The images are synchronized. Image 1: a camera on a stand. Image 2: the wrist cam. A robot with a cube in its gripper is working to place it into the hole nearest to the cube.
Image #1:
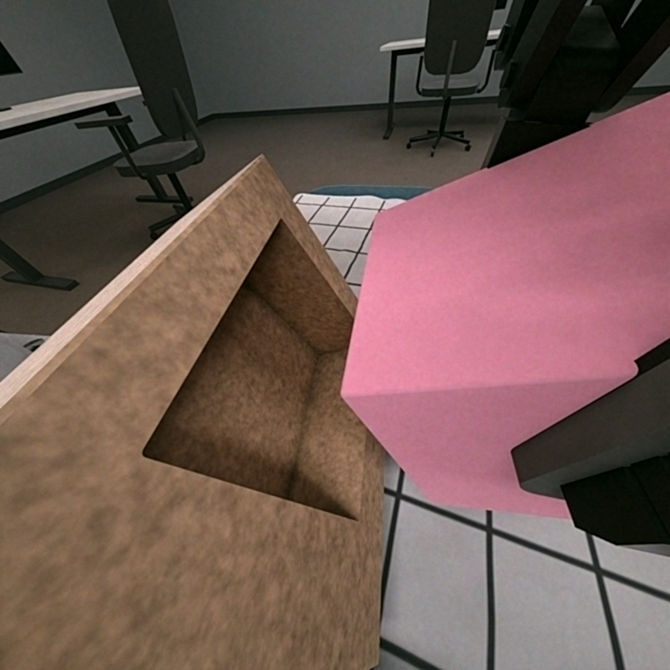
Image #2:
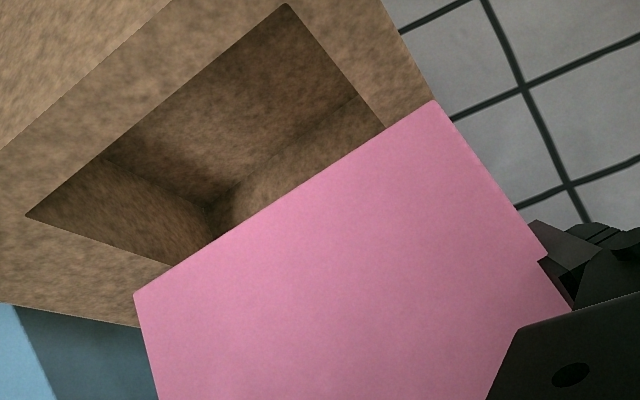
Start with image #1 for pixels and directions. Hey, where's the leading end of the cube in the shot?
[401, 355]

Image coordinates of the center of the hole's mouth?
[320, 369]

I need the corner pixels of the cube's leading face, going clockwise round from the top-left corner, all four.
[374, 213], [421, 343], [430, 503], [337, 395]

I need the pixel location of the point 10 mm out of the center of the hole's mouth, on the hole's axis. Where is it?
[347, 364]

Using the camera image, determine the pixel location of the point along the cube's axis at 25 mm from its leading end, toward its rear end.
[487, 343]

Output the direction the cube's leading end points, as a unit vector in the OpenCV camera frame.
[-0.88, 0.18, 0.45]

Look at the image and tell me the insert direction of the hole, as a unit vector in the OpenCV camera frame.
[-0.85, 0.22, 0.48]

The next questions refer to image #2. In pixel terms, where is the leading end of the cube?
[338, 247]

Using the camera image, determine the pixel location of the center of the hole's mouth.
[248, 183]

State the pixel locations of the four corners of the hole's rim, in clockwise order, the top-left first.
[22, 215], [286, 1], [411, 160], [227, 284]

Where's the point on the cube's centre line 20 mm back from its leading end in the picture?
[374, 319]

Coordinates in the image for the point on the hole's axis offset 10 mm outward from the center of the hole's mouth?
[260, 214]

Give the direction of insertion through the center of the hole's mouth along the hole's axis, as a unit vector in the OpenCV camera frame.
[-0.37, -0.76, 0.53]

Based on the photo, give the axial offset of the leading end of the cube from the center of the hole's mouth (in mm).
22

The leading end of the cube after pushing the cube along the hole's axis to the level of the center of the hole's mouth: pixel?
[307, 182]

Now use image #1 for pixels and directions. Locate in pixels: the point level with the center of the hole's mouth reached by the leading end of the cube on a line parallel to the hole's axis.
[345, 365]

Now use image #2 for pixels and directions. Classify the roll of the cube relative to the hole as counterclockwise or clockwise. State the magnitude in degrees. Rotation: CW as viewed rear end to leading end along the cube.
4 deg clockwise

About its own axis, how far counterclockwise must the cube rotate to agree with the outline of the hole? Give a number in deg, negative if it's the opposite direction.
4

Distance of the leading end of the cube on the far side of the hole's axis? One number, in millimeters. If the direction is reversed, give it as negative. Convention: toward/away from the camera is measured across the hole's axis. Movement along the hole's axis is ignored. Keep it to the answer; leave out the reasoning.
10

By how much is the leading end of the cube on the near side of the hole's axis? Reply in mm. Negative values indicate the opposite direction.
-10

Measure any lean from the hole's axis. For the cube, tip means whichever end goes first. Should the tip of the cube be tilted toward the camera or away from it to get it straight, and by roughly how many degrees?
Away from the camera, 3°

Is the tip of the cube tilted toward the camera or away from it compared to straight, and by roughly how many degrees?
Toward the camera, 3°
